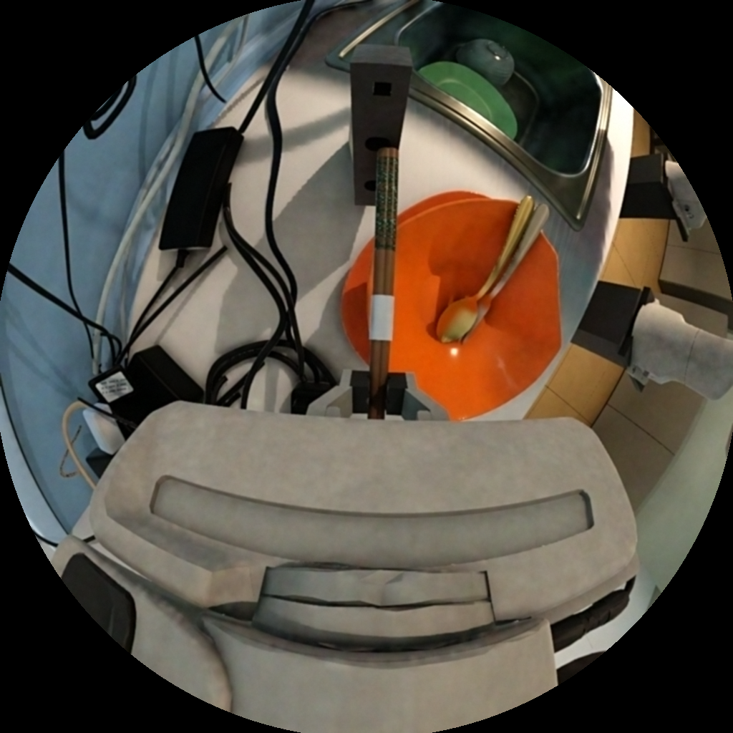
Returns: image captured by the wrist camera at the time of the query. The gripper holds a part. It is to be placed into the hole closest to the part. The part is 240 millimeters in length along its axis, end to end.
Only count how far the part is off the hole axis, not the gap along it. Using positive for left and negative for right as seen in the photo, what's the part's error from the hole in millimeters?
-6.6 mm

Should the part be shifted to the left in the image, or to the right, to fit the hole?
It should be shifted to the left.

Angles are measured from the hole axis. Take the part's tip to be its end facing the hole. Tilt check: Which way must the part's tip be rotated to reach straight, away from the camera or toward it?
The tip must be rotated 8° away from the camera.

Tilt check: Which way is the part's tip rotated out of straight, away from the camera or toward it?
The tip is rotated 8° toward the camera.

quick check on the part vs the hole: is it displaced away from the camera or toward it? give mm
away from the camera, 1.7 mm
